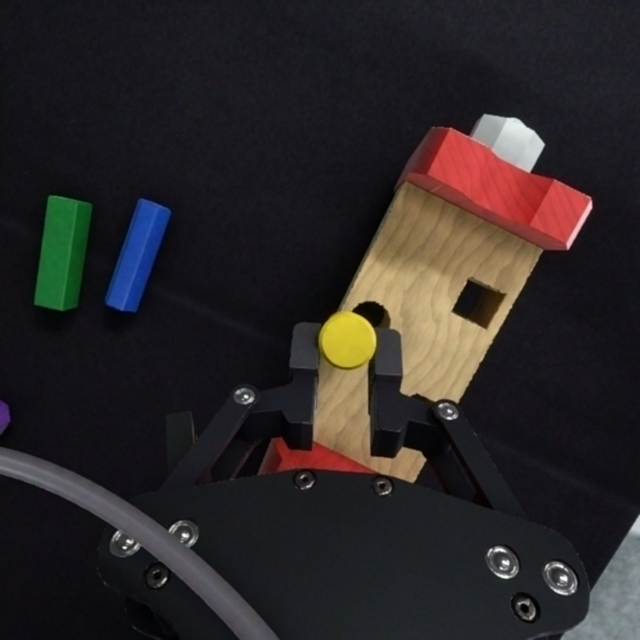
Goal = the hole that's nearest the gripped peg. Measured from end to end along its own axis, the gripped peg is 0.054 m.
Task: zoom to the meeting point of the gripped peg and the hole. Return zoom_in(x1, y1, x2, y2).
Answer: zoom_in(270, 240, 440, 410)
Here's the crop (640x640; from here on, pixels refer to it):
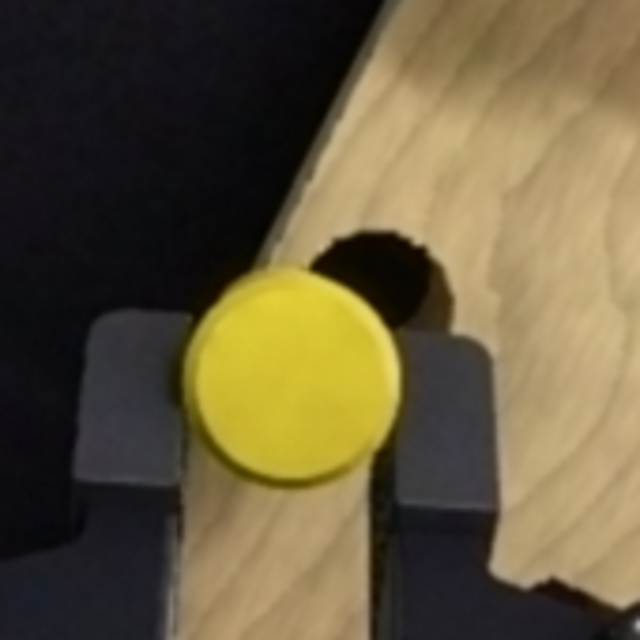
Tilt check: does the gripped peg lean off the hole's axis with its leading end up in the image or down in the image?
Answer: down
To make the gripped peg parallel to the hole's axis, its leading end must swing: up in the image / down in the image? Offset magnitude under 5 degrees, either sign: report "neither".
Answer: up
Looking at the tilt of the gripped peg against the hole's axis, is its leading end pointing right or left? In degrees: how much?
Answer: left, 1 degree
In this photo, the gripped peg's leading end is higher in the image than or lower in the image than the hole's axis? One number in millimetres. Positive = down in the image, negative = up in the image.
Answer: 2.5
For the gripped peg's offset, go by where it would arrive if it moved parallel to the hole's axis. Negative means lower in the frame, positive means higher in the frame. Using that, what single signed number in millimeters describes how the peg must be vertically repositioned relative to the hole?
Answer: +2.5 mm
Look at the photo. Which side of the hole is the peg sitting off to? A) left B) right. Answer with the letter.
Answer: A
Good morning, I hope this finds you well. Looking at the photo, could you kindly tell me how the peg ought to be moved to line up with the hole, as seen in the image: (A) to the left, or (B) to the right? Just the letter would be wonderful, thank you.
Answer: B
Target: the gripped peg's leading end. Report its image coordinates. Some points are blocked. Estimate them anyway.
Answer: (281, 345)
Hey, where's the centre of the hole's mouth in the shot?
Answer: (373, 309)
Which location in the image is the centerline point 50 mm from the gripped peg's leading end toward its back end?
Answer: (290, 380)
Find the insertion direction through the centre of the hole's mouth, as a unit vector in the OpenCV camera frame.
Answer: [0.06, -0.15, 0.99]
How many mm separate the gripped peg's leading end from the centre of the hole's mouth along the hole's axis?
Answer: Can't tell exactly from nearly end-on: about 0 to 15 mm. A side view would help.
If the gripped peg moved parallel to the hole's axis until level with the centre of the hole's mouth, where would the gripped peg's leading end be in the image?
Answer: (281, 332)
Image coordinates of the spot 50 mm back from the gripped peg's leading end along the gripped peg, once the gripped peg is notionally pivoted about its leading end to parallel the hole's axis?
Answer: (274, 460)
